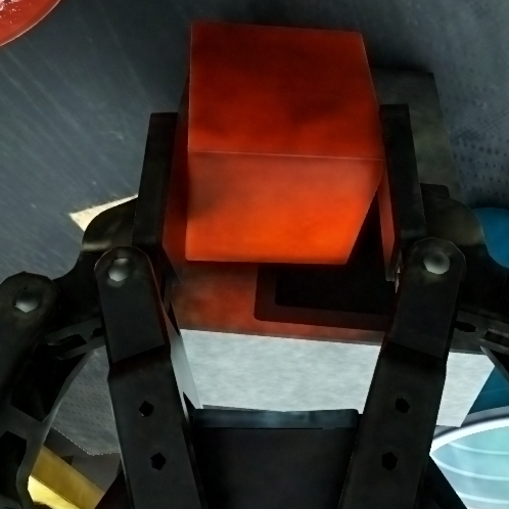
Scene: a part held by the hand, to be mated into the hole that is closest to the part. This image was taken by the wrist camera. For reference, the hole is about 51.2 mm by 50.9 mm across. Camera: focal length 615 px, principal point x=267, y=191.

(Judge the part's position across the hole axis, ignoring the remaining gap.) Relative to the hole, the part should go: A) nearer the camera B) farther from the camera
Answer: A
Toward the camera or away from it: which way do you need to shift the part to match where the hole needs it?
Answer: Toward
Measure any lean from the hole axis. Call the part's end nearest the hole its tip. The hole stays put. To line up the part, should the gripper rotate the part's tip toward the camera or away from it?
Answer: Rotate the tip 7° toward the camera.
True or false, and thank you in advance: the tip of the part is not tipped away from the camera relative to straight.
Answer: False
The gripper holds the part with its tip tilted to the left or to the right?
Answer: The tip is tilted to the left.
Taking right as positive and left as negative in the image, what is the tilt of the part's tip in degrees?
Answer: -6°
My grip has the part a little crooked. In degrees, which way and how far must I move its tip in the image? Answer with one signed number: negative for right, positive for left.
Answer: -6°
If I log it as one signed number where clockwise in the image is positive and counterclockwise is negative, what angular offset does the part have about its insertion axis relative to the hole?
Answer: -7°
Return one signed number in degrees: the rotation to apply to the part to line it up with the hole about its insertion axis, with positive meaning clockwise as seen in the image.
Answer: 7
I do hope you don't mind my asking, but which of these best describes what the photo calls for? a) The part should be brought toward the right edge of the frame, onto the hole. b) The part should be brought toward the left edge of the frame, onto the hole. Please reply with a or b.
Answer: a
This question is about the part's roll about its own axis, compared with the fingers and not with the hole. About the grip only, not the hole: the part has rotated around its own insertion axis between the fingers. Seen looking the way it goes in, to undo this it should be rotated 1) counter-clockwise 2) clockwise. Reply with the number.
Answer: 2
